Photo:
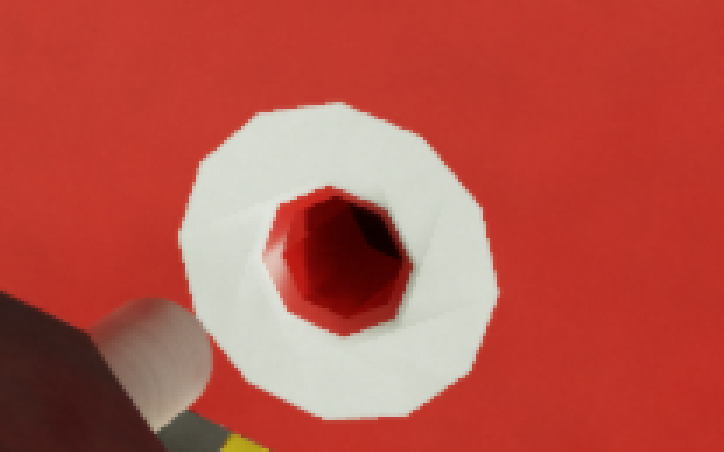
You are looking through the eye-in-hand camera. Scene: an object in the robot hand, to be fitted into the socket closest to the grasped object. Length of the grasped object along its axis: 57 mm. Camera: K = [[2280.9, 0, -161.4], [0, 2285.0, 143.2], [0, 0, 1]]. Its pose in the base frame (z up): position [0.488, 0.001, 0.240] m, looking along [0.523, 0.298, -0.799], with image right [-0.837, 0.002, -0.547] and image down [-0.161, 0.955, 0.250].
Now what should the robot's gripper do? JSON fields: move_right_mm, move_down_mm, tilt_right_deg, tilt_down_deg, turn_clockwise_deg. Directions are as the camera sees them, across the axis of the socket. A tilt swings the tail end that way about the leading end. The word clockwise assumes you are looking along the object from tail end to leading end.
{"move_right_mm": -1.4, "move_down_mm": 4.2, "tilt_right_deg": -6, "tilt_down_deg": 6, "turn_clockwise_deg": 0}

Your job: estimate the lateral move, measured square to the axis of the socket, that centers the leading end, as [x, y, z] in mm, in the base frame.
[1.4, 4.2, 0.0]

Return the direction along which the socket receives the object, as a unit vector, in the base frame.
[0.00, 0.00, -1.00]

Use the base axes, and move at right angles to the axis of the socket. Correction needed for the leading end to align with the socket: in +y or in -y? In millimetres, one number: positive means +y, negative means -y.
+4

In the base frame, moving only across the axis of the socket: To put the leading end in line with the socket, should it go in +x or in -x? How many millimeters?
+x, 1 mm

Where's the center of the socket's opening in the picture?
(332, 264)

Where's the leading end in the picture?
(187, 332)

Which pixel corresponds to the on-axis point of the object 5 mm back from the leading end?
(155, 355)

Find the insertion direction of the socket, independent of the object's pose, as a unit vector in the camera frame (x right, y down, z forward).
[0.55, -0.25, 0.80]

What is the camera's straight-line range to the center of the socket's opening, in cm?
14.4 cm

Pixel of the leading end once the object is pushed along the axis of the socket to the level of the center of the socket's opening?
(358, 204)
